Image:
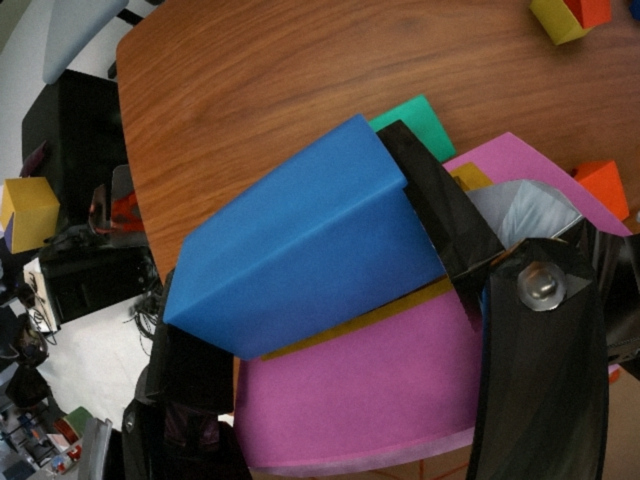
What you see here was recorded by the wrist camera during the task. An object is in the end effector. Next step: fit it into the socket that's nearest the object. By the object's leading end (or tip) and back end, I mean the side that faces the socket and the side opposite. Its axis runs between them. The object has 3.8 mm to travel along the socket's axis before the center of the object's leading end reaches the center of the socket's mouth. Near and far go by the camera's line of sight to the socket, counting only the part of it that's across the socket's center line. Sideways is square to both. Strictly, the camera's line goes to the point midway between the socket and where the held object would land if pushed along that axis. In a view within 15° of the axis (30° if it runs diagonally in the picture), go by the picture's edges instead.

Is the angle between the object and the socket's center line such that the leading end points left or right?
right

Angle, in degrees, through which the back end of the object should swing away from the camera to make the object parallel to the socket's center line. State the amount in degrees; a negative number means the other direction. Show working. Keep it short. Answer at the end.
If it were straight, the object would be seen about 49° from end-on
It's seen about 45° from end-on
Its back end leans 49 - 45 = 4° towards the camera, so its leading end points away from the camera
Answer: 4

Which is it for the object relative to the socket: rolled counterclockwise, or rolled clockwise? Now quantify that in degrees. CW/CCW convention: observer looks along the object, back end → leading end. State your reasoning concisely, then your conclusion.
Across its leading end, its midline runs from (247, 320) to (428, 227)
Matched to the socket, that would run from (247, 318) to (429, 228)
So it's rolled about 1° counterclockwise
Answer: counterclockwise, 1°

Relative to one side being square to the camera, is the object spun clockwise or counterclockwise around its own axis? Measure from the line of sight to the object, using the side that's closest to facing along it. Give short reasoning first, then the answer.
Across its leading end, its midline runs from (247, 320) to (428, 227)
Square to the camera, that would run from (256, 360) to (395, 198)
So it's rolled about 30° clockwise
Answer: clockwise
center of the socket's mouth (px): (378, 255)
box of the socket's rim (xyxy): [281, 175, 513, 344]
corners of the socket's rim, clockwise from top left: (285, 261), (457, 175), (513, 243), (281, 344)
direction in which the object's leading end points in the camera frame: [0.56, 0.55, 0.62]
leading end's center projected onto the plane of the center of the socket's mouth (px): (334, 288)
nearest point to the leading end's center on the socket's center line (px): (372, 246)
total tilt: 7°
